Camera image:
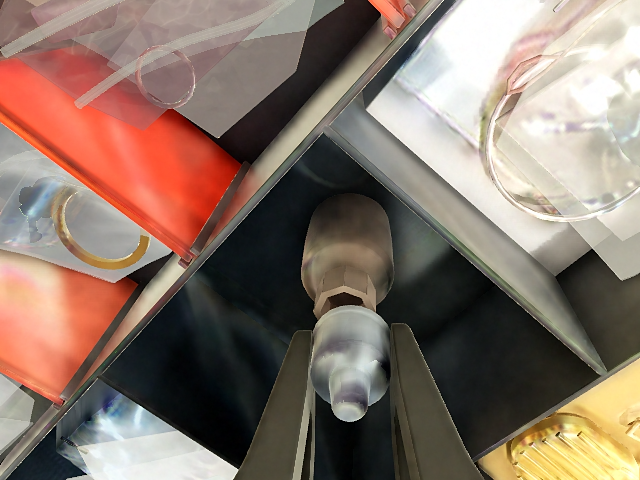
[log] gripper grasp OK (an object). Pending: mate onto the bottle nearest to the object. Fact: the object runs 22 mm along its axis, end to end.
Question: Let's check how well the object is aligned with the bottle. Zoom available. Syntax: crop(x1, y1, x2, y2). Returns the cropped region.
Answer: crop(230, 240, 470, 480)
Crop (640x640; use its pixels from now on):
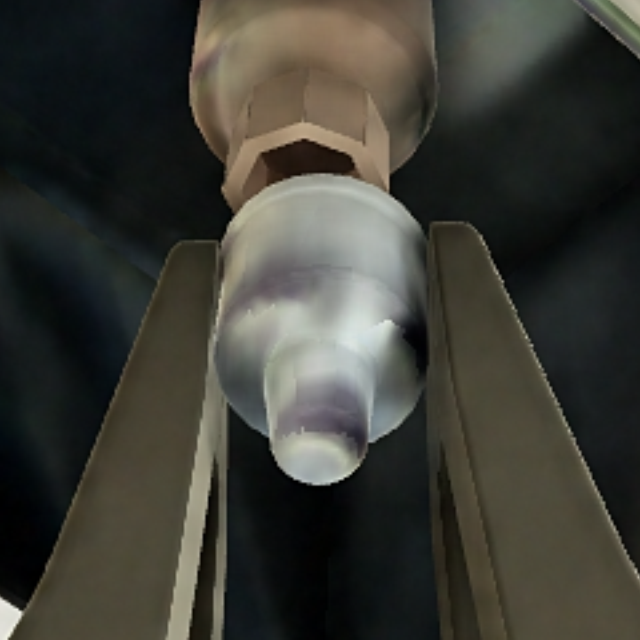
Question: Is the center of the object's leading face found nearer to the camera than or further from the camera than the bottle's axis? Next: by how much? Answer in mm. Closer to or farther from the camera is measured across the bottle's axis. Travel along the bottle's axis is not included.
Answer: 5.9 mm further
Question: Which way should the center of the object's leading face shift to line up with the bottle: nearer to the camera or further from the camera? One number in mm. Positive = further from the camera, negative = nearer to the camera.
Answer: -5.9
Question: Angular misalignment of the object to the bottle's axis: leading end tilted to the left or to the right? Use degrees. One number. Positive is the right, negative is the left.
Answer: -0.5
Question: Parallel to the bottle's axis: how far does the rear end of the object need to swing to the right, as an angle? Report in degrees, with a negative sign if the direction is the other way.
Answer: -0.5
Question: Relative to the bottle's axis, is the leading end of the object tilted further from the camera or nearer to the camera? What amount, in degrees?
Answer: 4.2° further
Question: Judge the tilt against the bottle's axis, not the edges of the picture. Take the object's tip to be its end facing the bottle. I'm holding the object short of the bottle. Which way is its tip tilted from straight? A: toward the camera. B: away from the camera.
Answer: B
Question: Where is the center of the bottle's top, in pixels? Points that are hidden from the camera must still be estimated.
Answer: (304, 192)
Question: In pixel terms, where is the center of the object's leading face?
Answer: (326, 265)
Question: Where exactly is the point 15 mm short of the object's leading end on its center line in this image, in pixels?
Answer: (322, 387)
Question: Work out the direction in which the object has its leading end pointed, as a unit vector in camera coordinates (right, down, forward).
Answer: [0.07, -0.40, 0.91]
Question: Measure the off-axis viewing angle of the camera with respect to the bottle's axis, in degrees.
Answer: 35.1
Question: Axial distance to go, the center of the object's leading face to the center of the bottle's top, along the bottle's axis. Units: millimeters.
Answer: 1.2 mm
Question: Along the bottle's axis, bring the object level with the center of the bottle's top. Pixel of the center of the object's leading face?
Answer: (327, 256)
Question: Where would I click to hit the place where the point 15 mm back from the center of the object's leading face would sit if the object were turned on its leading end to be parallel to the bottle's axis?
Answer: (319, 400)
